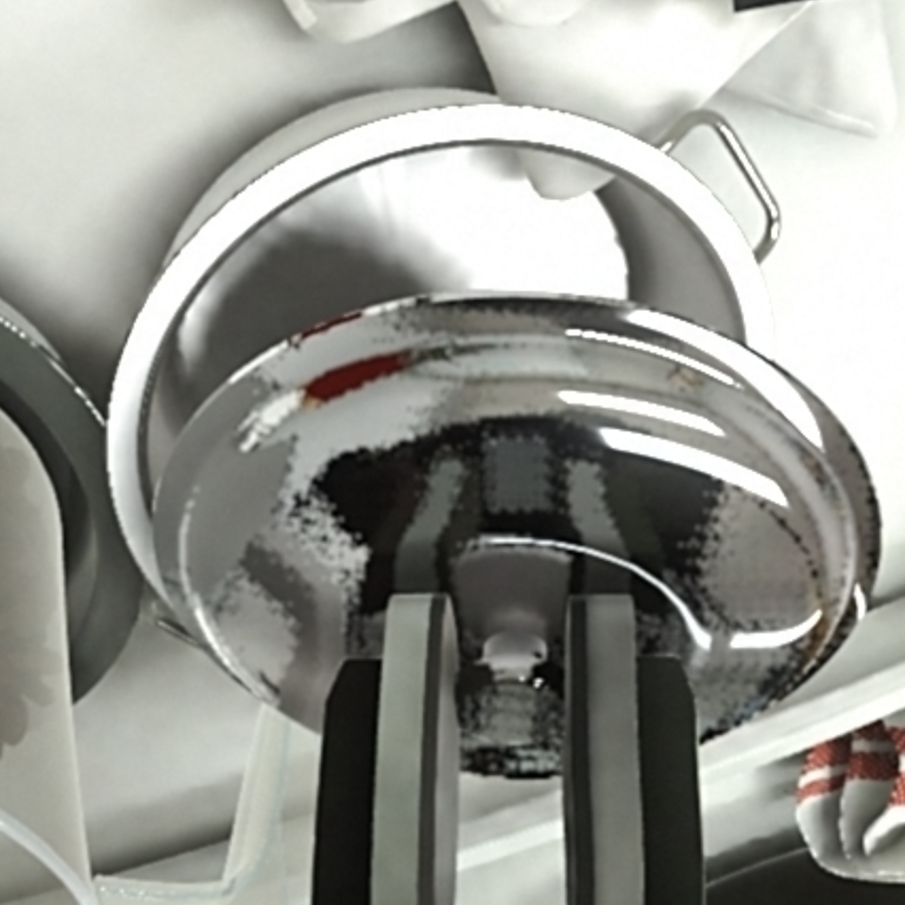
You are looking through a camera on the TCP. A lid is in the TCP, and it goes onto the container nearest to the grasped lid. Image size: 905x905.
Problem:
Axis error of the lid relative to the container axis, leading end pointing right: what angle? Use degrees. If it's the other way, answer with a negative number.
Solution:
+19.7
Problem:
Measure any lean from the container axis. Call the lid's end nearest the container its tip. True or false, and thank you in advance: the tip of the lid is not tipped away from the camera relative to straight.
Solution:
True
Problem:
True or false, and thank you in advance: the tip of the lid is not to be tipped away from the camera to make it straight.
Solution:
False
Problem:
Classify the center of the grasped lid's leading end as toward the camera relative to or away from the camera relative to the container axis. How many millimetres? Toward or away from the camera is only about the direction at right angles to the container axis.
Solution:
9.0 mm away
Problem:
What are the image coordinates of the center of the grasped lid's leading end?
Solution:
(516, 595)
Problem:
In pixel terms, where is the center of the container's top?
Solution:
(464, 453)
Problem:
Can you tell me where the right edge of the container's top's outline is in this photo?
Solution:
(775, 316)
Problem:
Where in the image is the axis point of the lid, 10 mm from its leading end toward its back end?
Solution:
(515, 657)
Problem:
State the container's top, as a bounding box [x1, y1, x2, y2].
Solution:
[103, 111, 775, 693]
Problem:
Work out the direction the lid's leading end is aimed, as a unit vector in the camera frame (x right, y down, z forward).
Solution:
[0.03, -0.76, 0.65]
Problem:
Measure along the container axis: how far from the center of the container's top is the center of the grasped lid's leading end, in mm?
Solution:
20.8 mm
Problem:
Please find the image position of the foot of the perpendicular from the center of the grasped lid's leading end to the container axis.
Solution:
(507, 545)
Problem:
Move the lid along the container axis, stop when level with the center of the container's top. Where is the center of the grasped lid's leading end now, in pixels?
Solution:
(474, 501)
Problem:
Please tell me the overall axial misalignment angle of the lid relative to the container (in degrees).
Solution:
19.8
